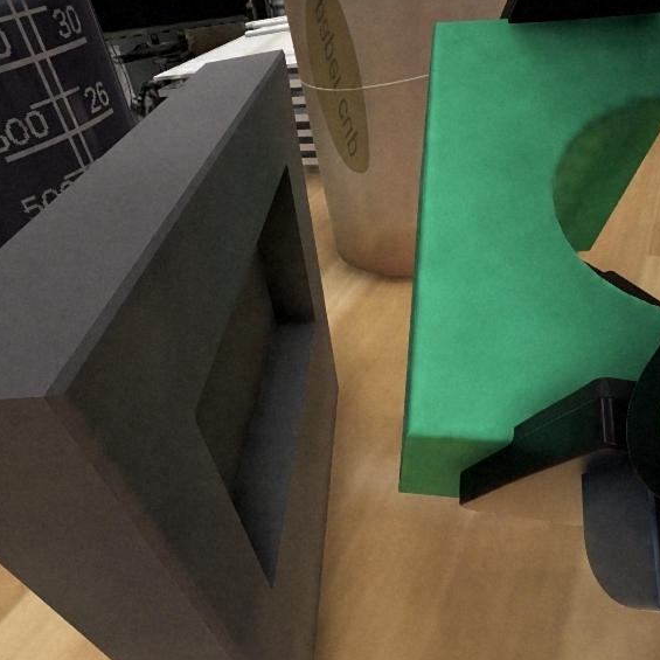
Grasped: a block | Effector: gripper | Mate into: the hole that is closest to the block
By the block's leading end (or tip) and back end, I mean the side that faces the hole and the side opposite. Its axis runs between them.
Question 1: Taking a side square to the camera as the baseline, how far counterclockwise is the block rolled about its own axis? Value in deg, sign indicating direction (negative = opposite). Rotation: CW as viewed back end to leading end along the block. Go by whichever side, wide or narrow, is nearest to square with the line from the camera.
-36
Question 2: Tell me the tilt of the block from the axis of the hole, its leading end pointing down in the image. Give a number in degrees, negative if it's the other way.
-7
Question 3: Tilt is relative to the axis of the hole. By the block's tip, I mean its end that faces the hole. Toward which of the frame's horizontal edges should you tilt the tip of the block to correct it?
Toward the bottom edge
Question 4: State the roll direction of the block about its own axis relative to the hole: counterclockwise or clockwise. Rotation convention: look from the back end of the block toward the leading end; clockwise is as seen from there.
counterclockwise
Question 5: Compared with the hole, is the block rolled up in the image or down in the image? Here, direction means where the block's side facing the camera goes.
down
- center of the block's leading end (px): (415, 270)
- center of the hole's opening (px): (280, 348)
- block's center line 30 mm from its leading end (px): (596, 274)
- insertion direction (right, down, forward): [-0.98, 0.04, 0.18]
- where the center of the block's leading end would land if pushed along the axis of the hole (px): (275, 283)
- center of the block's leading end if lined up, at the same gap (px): (417, 338)
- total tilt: 7°
